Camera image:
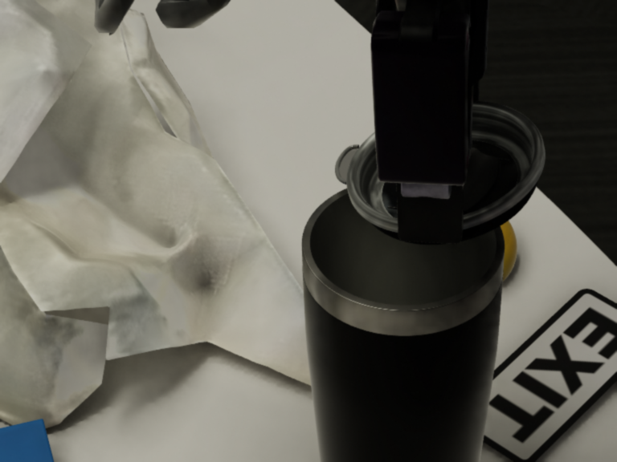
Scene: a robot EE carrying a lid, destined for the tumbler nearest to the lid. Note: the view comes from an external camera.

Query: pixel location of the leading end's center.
(450, 186)
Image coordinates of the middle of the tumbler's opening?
(402, 241)
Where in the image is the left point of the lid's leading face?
(362, 199)
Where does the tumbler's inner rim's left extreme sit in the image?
(309, 238)
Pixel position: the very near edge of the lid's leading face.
(449, 245)
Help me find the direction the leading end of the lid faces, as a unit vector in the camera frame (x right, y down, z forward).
[0.25, 0.75, 0.62]
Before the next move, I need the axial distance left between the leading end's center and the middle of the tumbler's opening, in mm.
7.2 mm
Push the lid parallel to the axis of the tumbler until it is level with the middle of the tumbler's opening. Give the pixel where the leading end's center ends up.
(449, 202)
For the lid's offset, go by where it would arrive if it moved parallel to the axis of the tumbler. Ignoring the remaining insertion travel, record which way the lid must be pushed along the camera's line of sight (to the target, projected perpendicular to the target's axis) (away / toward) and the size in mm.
Toward, 21.9 mm
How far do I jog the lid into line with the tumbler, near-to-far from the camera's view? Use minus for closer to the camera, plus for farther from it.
-21.9 mm
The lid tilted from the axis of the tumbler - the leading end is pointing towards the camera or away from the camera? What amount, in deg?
towards, 1°
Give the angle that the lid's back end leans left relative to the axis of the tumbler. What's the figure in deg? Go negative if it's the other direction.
13
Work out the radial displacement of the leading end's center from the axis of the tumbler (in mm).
27.2 mm
